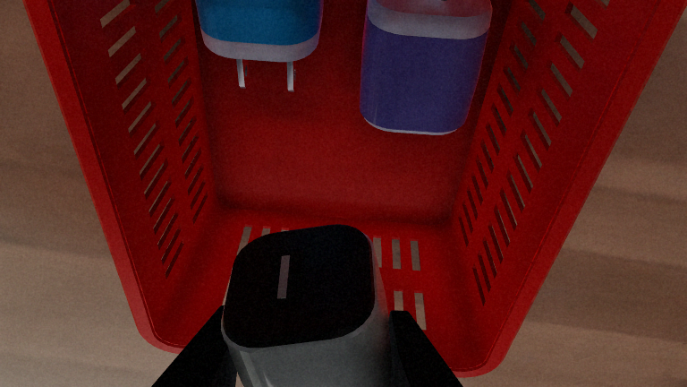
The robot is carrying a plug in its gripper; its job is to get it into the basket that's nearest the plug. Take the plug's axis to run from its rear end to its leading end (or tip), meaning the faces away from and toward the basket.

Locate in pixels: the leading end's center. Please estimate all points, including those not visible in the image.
[318, 278]

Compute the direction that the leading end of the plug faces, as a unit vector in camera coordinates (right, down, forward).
[-0.01, -0.60, 0.80]

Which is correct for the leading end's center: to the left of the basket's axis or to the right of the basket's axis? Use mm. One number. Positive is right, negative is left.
-1.0

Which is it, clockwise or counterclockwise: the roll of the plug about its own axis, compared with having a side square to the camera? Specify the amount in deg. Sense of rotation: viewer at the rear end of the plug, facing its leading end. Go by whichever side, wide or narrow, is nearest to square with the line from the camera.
13° counterclockwise

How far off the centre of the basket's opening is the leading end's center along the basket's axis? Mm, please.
12.1 mm

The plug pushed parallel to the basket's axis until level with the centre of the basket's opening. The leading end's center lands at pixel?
[322, 236]

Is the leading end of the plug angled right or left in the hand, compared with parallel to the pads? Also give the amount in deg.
0°

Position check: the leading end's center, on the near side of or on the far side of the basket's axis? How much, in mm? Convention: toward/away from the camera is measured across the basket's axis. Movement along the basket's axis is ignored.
9.4 mm to the far side

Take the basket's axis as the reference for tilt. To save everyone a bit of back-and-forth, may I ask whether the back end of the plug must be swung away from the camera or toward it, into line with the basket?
Away

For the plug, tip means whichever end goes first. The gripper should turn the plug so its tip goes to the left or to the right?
So the tip goes to the right.

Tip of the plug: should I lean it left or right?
Right.

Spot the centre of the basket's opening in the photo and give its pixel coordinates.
[329, 210]

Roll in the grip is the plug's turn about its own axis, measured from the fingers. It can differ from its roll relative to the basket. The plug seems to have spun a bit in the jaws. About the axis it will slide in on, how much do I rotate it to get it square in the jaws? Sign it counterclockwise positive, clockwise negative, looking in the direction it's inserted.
-13°

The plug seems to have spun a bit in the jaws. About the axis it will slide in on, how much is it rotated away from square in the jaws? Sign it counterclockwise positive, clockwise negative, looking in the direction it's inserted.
13°

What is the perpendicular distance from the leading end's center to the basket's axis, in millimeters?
9.4
